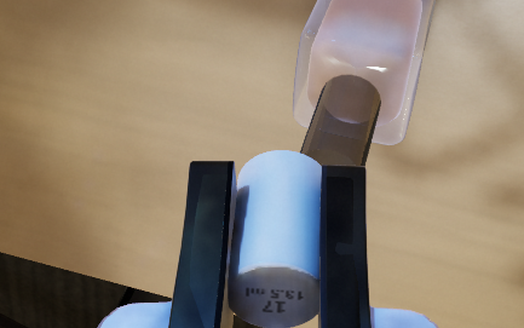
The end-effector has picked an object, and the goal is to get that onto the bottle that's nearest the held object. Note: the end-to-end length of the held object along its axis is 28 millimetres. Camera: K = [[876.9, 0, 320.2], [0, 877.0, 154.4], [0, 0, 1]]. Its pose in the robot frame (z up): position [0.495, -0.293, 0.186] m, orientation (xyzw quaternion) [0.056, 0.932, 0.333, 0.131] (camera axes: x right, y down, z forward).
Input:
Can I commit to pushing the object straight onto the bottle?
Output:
Not yet. Swing the object's back end 10° left and 3° away from the camera, pivoting on its leading end. Move the object 7 mm right and 2 mm away from the camera. Then slide it straight on.

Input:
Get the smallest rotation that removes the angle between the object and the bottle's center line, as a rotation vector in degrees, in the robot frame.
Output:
[2, 11, 0]

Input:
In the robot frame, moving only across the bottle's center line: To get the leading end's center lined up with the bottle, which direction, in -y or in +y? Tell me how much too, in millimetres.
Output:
+y, 5 mm

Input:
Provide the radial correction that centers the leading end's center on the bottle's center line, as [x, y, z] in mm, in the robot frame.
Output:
[-6.0, 4.7, 0.0]

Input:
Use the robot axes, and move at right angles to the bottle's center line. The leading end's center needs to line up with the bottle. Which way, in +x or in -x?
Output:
-x
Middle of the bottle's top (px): (327, 175)
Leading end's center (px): (283, 184)
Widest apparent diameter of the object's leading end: 92 px
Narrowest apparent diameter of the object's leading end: 68 px
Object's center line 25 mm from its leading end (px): (275, 287)
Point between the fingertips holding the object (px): (278, 197)
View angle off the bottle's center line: 43°
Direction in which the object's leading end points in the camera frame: [0.02, -0.65, 0.76]
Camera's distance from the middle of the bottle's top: 17.1 cm
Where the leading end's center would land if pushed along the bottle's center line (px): (293, 157)
